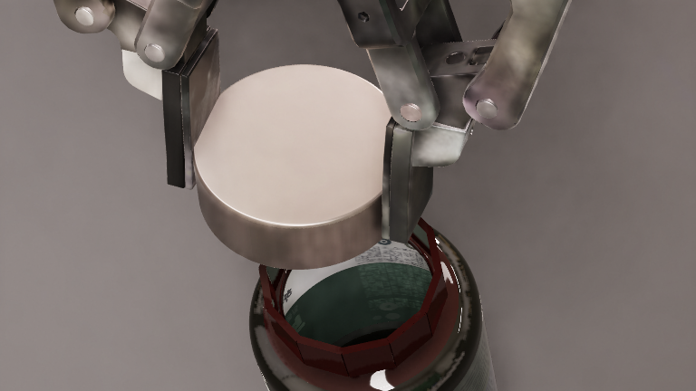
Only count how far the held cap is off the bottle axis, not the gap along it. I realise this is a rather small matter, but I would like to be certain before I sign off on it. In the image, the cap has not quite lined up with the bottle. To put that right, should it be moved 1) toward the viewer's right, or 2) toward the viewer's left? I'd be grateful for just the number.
1

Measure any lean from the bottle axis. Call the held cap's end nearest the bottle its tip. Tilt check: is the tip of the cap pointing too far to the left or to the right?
left

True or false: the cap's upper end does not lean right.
false

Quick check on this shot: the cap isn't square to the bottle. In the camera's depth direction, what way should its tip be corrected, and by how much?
Away from the camera, 9°

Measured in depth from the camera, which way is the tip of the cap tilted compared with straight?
Toward the camera

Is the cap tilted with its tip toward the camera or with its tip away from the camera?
It's tilted 9° with its tip toward the camera.

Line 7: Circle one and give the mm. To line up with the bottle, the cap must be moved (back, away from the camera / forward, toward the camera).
Forward, toward the camera, 20.8 mm

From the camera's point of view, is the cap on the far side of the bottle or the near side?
The far side

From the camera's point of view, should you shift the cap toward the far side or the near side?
The near side
